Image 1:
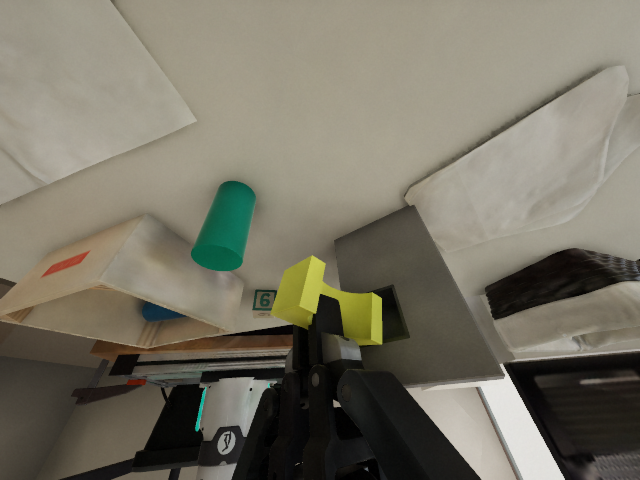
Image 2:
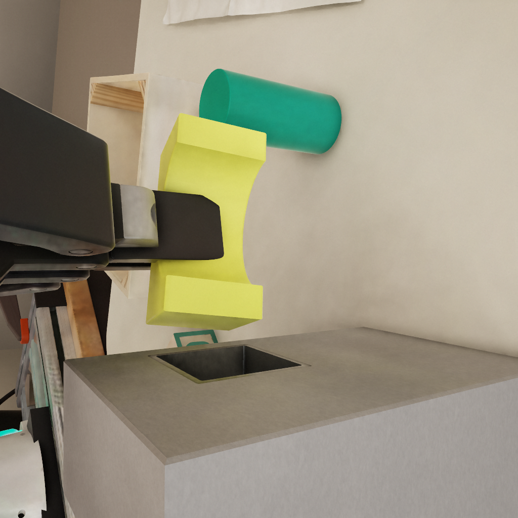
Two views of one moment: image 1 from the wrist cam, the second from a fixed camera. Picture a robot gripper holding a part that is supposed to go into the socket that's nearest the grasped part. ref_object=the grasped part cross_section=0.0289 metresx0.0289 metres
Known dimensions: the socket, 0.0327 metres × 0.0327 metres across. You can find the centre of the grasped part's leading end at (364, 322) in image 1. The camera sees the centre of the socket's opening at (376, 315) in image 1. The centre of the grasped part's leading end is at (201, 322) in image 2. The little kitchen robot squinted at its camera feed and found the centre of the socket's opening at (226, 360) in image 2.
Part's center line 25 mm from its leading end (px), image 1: (337, 308)
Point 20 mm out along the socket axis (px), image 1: (364, 307)
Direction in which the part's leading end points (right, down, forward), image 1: [0.76, 0.51, 0.42]
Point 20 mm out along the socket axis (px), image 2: (227, 294)
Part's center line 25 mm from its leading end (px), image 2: (205, 243)
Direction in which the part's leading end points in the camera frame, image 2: [-0.02, 0.96, -0.27]
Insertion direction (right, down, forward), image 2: [-0.01, 1.00, 0.02]
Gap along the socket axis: 11.4 mm
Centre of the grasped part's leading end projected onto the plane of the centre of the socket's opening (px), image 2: (200, 359)
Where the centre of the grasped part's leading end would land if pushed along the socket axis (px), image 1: (371, 325)
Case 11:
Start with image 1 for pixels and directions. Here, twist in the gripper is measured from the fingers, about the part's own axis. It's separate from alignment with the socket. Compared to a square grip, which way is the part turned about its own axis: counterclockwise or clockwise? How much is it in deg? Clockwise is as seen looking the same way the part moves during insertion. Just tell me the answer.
11° clockwise
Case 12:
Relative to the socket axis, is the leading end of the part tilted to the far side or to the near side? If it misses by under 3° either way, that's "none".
Near side
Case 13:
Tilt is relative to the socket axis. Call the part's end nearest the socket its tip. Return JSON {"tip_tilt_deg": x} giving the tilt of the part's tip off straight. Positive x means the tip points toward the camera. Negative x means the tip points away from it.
{"tip_tilt_deg": 17}
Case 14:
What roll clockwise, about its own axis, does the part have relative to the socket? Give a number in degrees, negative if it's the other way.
11
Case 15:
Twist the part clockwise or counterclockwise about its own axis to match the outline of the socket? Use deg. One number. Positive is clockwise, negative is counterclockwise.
-11
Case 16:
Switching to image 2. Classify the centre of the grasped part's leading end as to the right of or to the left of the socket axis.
Left
